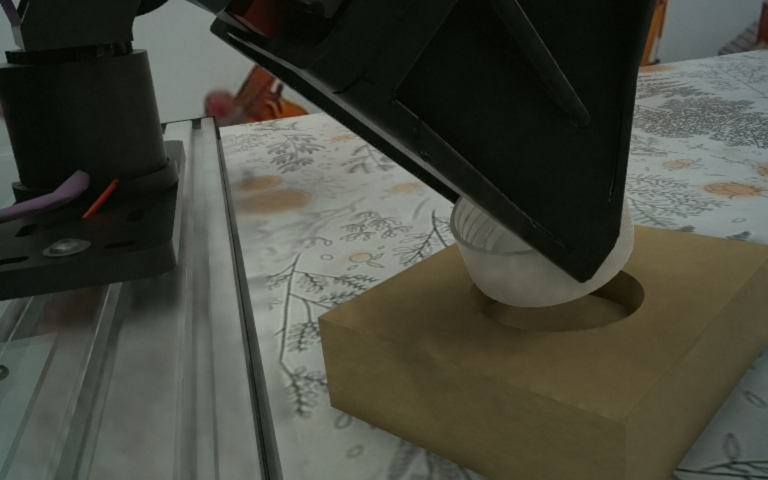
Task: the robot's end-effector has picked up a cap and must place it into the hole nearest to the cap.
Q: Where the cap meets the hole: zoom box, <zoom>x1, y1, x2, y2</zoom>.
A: <zoom>410, 90, 740, 420</zoom>
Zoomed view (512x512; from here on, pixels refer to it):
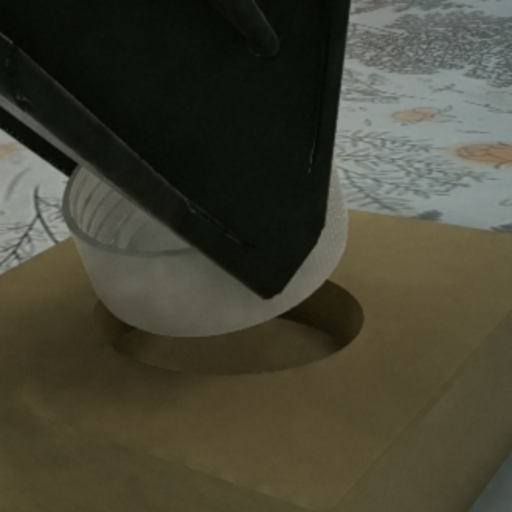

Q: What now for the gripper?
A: Swing the cap's top 13 degrees right and 16 degrees farther from the camera, pivoting on its bottom. Move the cap 0.7 mm right and 2.9 mm closer to the camera. Then guide it straight in.
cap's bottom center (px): (217, 252)
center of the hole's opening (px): (223, 311)
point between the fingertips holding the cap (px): (233, 164)
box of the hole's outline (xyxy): [92, 261, 363, 374]
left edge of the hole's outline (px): (91, 312)
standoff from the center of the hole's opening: 8.8 mm
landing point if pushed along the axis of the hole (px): (218, 304)
